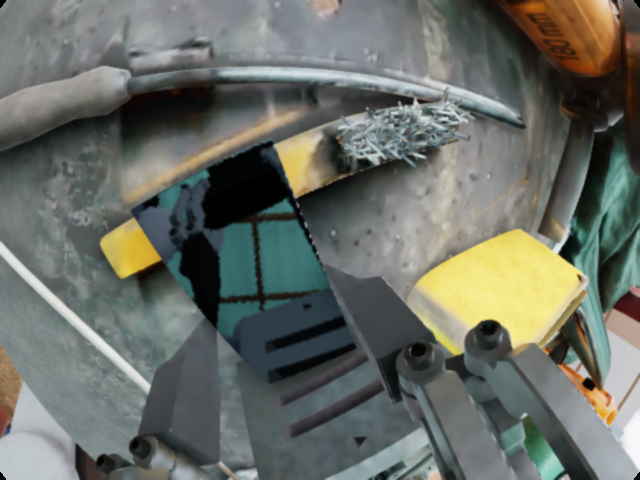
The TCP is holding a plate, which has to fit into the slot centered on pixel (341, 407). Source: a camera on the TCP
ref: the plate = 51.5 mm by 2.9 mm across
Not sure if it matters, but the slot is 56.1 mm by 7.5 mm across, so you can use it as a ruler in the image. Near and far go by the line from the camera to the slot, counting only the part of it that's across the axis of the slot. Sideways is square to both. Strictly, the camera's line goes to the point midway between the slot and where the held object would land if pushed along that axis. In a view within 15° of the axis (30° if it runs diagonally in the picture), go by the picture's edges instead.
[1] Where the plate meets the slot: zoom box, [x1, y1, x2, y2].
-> [160, 90, 530, 460]
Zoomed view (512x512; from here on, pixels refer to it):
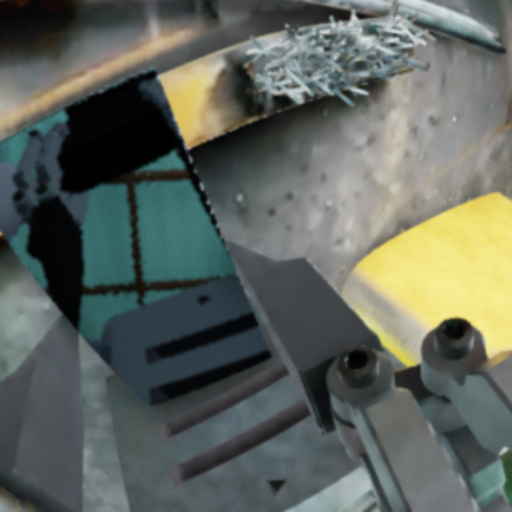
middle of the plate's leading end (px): (209, 382)
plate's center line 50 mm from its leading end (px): (152, 298)
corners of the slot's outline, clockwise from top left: (176, 465), (315, 390), (326, 404), (181, 482)
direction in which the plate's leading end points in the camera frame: [0.31, 0.80, 0.52]
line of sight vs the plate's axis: 36 deg
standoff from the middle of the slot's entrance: 6 mm
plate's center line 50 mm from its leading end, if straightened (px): (146, 289)
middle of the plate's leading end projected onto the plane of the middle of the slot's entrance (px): (215, 390)
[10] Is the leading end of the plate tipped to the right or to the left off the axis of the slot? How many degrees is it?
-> 0 deg
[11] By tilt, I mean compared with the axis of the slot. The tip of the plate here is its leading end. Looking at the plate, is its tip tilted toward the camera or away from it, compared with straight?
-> away
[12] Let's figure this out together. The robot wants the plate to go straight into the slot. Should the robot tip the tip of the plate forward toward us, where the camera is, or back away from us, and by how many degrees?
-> Forward toward us, 6 degrees.
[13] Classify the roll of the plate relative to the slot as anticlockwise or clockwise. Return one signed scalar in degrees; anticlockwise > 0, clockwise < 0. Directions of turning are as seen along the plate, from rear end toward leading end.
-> -6
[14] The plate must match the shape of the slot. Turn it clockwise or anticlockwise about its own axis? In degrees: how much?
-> anticlockwise, 6 deg
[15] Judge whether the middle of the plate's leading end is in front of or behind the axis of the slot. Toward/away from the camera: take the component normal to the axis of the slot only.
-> behind
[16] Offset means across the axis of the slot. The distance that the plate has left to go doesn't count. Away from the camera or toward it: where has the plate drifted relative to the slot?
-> Away from it
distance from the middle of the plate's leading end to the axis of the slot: 28 mm
